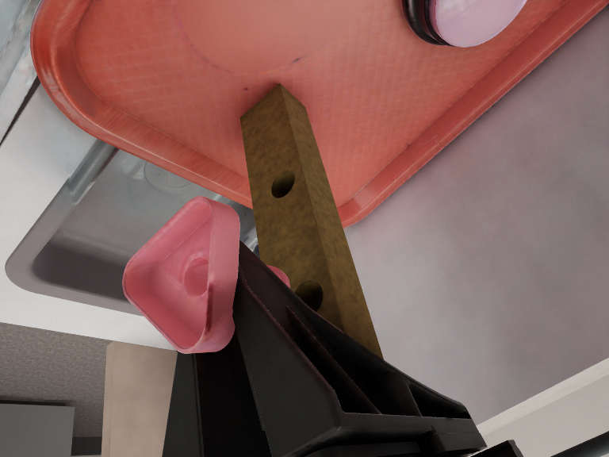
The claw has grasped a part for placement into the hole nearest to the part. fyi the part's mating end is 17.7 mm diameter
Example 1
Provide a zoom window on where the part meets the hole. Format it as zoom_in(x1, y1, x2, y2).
zoom_in(130, 120, 380, 370)
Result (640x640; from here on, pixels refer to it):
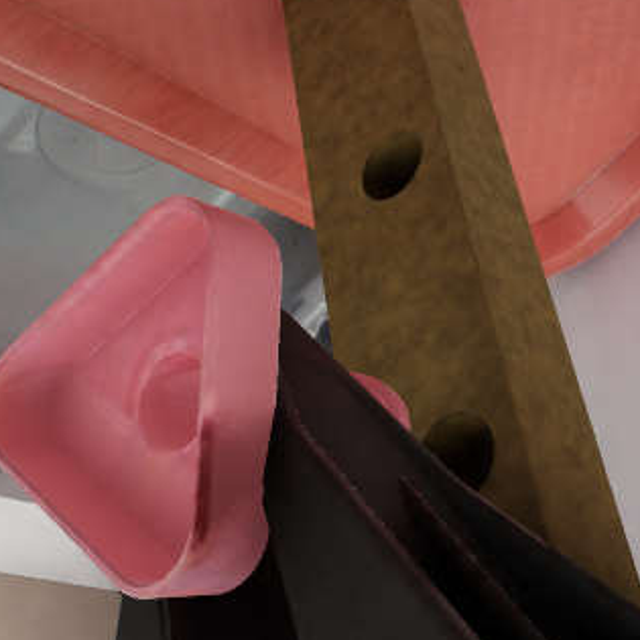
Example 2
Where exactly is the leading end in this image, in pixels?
[376, 431]
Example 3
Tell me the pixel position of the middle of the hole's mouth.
[454, 457]
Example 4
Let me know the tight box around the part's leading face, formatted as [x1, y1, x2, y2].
[341, 385, 414, 477]
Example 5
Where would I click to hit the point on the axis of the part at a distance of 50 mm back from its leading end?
[142, 397]
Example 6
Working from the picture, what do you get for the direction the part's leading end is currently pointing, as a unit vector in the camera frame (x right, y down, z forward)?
[0.55, 0.21, 0.81]
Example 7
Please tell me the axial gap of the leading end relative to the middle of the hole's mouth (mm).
24.7 mm
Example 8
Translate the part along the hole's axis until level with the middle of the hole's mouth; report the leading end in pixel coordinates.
[465, 466]
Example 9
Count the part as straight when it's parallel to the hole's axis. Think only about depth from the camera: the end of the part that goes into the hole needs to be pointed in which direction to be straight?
Toward the camera
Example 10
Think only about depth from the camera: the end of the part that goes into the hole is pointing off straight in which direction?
Away from the camera
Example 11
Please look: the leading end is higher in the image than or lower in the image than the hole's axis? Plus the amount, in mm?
lower, 0.7 mm
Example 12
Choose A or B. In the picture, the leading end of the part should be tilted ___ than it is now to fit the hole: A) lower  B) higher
A
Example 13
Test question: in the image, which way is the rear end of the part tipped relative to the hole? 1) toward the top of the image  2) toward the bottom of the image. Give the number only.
2
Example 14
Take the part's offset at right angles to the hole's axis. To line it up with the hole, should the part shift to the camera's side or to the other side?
the other side
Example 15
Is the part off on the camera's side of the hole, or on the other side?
the camera's side
